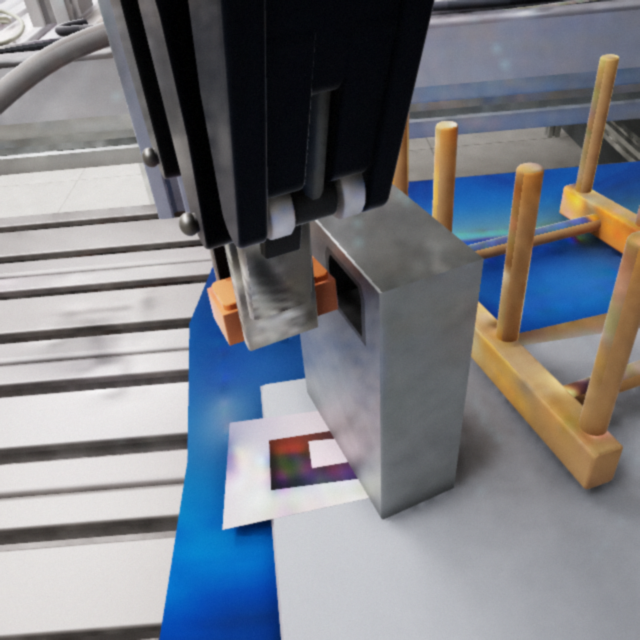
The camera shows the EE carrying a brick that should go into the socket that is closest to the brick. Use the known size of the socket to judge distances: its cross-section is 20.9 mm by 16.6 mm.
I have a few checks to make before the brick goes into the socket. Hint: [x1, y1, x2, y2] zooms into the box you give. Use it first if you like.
[150, 170, 360, 380]
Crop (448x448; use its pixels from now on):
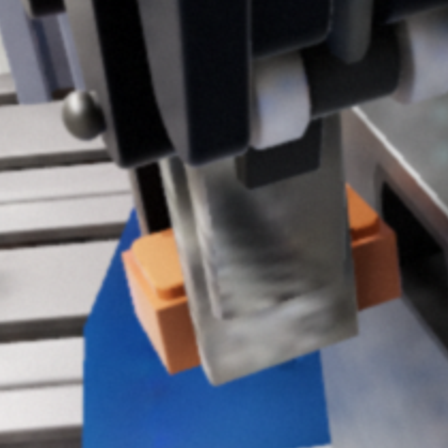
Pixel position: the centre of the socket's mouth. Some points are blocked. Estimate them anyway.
(415, 264)
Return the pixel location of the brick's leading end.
(373, 232)
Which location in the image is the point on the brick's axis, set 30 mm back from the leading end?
(156, 301)
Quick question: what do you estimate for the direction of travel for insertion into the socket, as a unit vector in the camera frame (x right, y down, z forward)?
[0.91, -0.31, 0.27]
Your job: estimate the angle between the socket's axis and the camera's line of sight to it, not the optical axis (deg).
72°
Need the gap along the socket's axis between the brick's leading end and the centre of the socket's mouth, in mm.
4.1 mm
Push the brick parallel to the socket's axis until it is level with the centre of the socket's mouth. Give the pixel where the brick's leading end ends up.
(401, 223)
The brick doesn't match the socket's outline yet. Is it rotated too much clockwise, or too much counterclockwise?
It's rotated too much counterclockwise.
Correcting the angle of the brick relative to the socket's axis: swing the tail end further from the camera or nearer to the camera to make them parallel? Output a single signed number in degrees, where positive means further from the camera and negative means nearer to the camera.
1
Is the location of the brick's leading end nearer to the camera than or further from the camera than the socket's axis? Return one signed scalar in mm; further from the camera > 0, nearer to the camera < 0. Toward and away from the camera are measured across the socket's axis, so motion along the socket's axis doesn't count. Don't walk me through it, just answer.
0.3
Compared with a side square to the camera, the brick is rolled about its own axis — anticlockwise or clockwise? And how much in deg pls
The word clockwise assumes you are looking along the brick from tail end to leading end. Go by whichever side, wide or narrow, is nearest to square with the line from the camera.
Clockwise, 32°
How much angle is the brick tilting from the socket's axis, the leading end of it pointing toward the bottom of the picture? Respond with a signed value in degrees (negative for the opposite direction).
0
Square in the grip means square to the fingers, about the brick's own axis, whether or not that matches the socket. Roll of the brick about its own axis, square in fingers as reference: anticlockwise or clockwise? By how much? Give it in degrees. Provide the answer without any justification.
Anticlockwise, 6°
